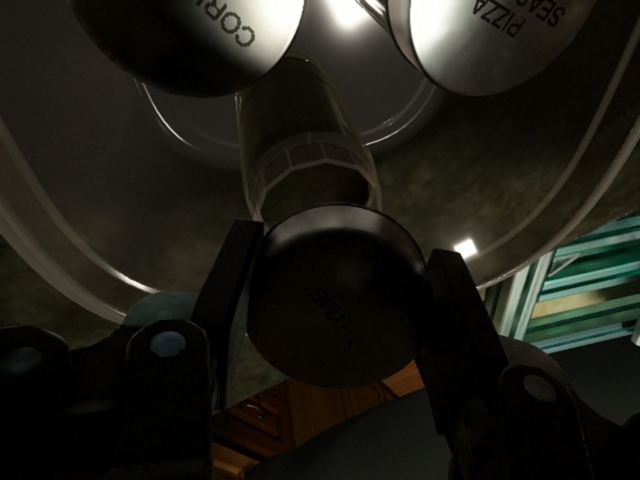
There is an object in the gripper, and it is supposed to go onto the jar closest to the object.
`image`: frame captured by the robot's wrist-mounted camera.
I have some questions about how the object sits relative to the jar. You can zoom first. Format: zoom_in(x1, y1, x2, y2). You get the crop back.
zoom_in(140, 50, 500, 410)
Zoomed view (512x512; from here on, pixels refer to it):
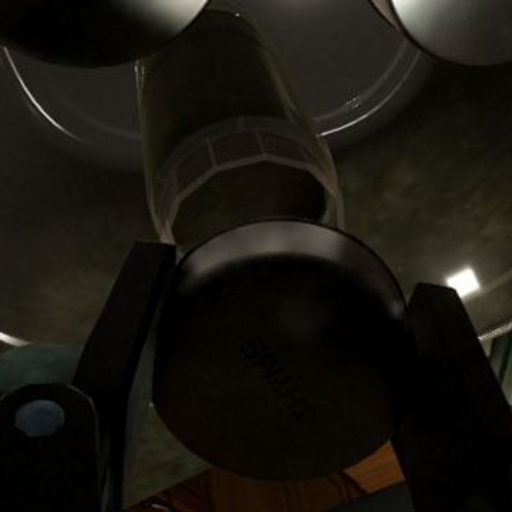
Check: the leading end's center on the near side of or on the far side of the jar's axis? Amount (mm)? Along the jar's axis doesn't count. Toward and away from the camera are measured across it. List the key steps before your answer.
Leading end at (281, 333), jar at (255, 236)
Gap along the axis ≈ 22.5 mm
Pushed straight on, it lands at (257, 253)
Its miss has a component of 16.8 px to the far side
Scale that way ≈ 3.74 px/mm
Offset = 16.8 / 3.74 = 4.5 mm
=> Far side, 4.5 mm
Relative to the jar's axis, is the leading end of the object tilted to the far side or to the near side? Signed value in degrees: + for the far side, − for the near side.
19
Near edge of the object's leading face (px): (254, 217)
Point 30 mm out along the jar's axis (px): (288, 348)
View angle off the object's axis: 31 degrees
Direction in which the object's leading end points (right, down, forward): [0.05, -0.42, 0.91]
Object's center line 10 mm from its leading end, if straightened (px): (293, 377)
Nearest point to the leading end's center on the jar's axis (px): (278, 316)
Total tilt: 21 degrees
